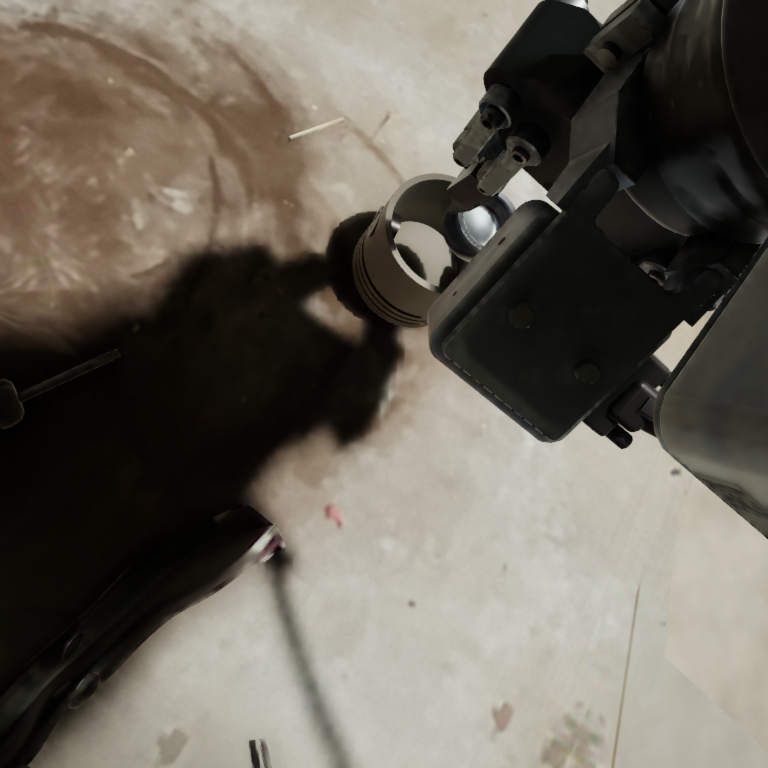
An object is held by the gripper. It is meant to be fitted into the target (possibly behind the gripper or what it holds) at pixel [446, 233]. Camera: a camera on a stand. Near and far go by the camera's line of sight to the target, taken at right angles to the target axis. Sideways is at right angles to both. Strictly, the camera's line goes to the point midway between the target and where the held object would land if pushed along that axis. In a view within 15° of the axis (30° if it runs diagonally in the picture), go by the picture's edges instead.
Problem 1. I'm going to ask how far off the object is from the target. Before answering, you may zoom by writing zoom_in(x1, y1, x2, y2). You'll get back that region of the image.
zoom_in(350, 140, 580, 370)
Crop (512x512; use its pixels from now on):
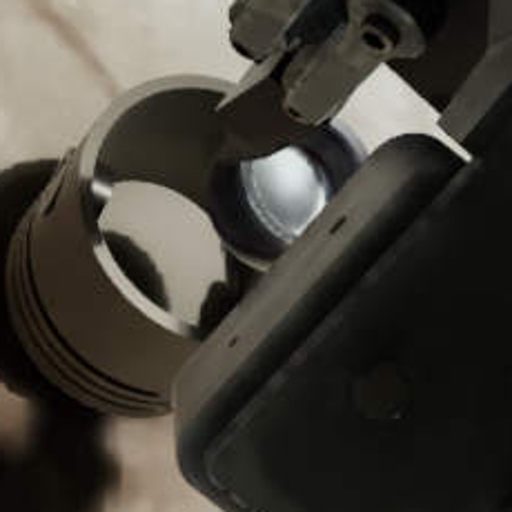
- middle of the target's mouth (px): (215,208)
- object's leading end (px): (270,204)
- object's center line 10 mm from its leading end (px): (295,185)
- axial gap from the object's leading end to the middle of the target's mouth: 18.0 mm
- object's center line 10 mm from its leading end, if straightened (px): (293,182)
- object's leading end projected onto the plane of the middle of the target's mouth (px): (230,240)
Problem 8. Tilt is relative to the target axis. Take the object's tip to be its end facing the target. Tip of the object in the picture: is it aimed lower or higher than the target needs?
higher
